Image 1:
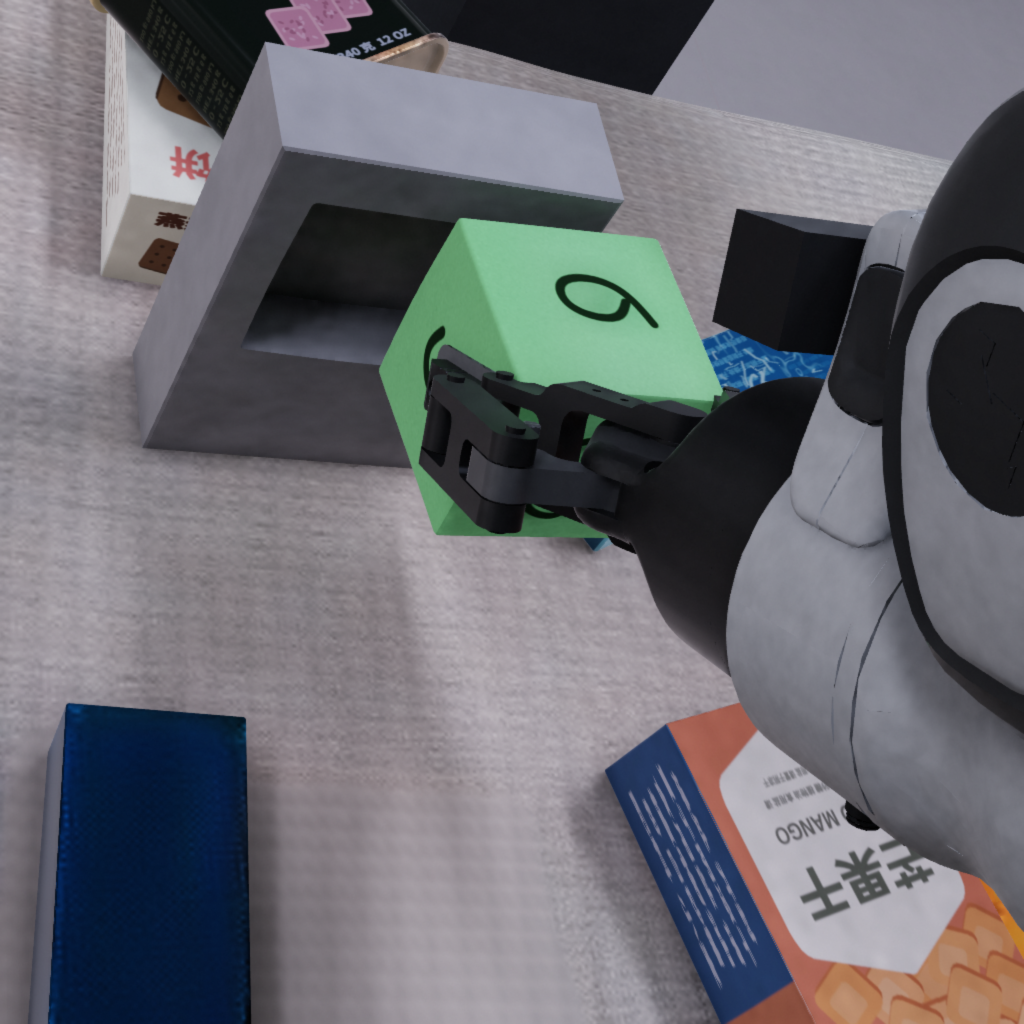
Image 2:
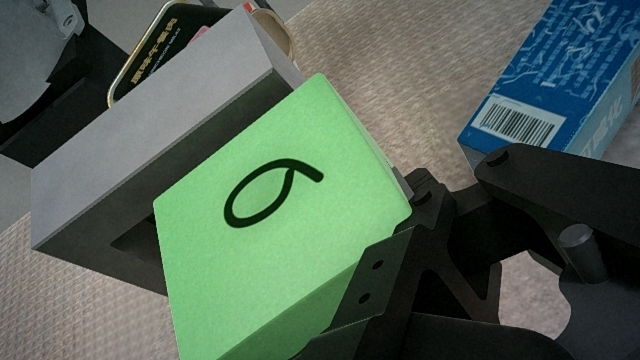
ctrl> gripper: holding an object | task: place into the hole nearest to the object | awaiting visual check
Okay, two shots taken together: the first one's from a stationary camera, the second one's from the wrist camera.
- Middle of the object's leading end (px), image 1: (514, 304)
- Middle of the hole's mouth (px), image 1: (385, 293)
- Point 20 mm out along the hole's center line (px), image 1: (395, 344)
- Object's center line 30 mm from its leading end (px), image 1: (541, 375)
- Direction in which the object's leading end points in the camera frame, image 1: [-0.27, -0.79, 0.55]
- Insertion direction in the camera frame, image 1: [-0.19, -0.85, 0.49]
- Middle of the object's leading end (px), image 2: (289, 188)
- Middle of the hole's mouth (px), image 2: (239, 227)
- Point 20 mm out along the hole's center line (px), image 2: (251, 265)
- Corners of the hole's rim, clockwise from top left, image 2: (106, 246), (259, 134), (348, 212), (224, 294)
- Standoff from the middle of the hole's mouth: 13.9 mm
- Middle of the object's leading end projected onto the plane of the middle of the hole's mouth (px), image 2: (278, 162)
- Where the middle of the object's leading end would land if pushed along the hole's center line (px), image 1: (506, 269)

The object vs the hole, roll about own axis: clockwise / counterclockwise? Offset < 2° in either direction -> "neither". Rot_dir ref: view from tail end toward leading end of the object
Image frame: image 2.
neither

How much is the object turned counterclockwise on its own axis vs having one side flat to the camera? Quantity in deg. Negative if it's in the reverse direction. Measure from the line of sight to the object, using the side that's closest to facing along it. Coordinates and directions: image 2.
17.5

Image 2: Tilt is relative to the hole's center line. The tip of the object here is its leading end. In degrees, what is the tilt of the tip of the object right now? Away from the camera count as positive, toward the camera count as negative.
+6.8°

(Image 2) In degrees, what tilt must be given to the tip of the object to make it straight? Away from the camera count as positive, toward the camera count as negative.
-6.8°

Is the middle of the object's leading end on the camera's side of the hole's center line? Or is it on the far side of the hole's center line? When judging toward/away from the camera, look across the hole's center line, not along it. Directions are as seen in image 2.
Camera's side

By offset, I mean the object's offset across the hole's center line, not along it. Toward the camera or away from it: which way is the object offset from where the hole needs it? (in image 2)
Toward

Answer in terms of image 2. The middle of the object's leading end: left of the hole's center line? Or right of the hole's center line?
Right

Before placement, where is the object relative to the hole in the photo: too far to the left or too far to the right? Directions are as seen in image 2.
It's too far to the right.
